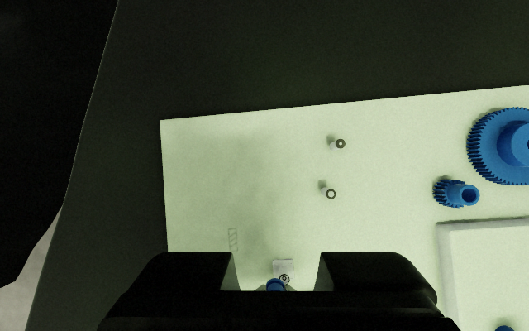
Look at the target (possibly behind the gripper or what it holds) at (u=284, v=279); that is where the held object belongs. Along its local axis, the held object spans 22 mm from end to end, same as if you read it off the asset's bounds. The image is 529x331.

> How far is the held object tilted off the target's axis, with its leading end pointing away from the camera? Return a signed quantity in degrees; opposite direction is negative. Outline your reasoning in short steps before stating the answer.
Leading end at (275, 288)
10 mm back along its center line: (275, 296)
If it were straight, that would be at (275, 296)
The difference has a component of 0.4 px towards the camera
At about 1.52 px/mm, that's 0.4 / 1.52 = 0.3 mm
Its tail end leans asin(0.3 / 10) = 2° that way, so its leading end points away from the camera
Answer: 2
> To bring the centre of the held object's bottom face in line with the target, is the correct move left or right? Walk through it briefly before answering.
Leading end at (275, 288), target at (284, 279)
Gap along the axis ≈ 12.4 mm
Pushed straight on, it lands at (275, 279)
Its miss has a component of 9.3 px left
Scale that way ≈ 1.28 px/mm
Offset = 9.3 / 1.28 = 7.3 mm
Answer: right
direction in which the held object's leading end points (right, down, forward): [0.04, 0.06, 1.00]
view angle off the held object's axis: 27°
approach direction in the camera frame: [0.05, 0.03, 1.00]
